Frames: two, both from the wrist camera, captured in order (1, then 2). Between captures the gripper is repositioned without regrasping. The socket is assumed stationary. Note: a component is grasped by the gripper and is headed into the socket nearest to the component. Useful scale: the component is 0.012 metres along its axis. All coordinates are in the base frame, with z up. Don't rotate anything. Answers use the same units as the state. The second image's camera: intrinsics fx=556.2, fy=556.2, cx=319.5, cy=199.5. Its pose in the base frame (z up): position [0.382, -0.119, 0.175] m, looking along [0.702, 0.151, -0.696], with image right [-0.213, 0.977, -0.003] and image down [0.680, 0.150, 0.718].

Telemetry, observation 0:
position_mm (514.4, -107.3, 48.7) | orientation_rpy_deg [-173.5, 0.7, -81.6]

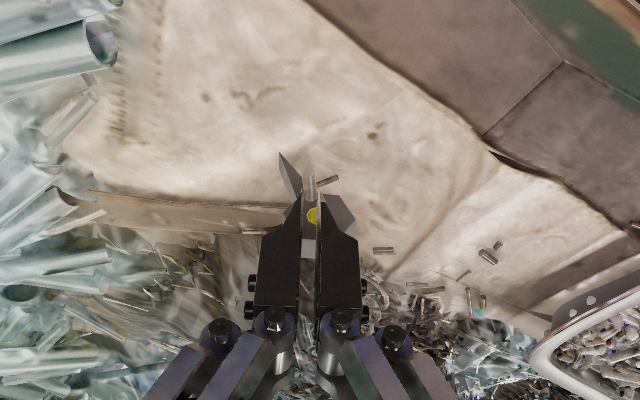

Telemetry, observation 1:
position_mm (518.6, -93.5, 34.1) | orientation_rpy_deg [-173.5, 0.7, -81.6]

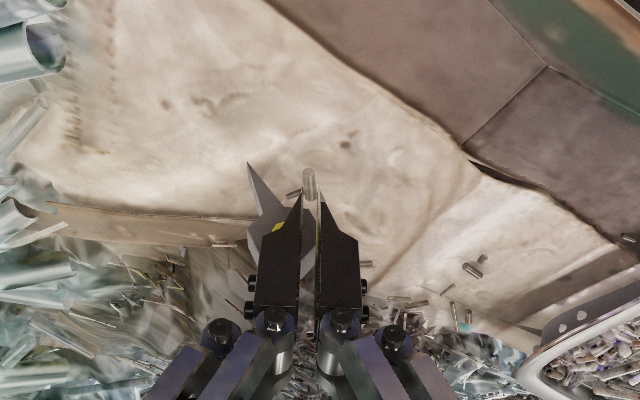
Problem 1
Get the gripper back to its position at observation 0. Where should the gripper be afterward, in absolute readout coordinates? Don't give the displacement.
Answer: (514.4, -107.3, 48.7)
